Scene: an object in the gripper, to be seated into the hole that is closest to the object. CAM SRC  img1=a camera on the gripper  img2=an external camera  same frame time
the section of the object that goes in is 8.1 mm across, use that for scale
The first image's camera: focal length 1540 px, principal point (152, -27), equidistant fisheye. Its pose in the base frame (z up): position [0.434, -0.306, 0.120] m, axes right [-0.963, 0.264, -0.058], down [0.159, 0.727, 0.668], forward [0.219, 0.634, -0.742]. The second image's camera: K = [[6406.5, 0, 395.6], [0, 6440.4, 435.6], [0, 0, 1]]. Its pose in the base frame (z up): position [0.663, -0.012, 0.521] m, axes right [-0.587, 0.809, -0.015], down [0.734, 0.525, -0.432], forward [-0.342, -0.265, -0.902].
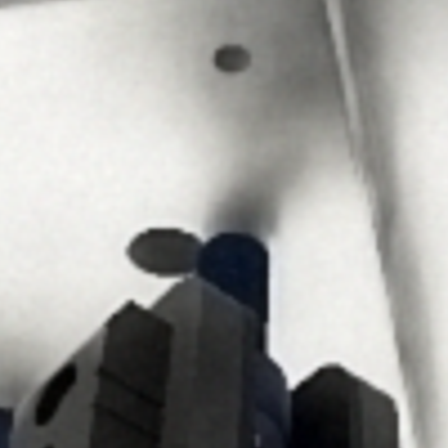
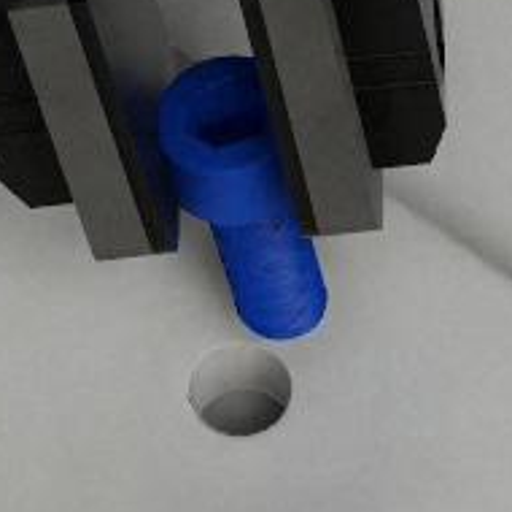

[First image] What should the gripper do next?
Tilt the object's back end 12° away from the viewer, pivoting on its leading end. Shift the object 7.3 mm to the left and 3.1 mm away from the viewer. Then push it straight in.
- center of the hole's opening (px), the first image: (167, 253)
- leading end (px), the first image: (232, 257)
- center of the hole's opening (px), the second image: (239, 388)
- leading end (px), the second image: (282, 303)
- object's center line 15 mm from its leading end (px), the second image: (252, 203)
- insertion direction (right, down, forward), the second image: [0.01, 0.43, 0.90]
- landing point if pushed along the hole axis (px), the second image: (283, 316)
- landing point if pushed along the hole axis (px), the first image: (233, 239)
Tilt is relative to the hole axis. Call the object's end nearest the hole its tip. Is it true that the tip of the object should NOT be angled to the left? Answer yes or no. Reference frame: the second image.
no
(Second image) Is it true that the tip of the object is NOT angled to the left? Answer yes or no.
yes
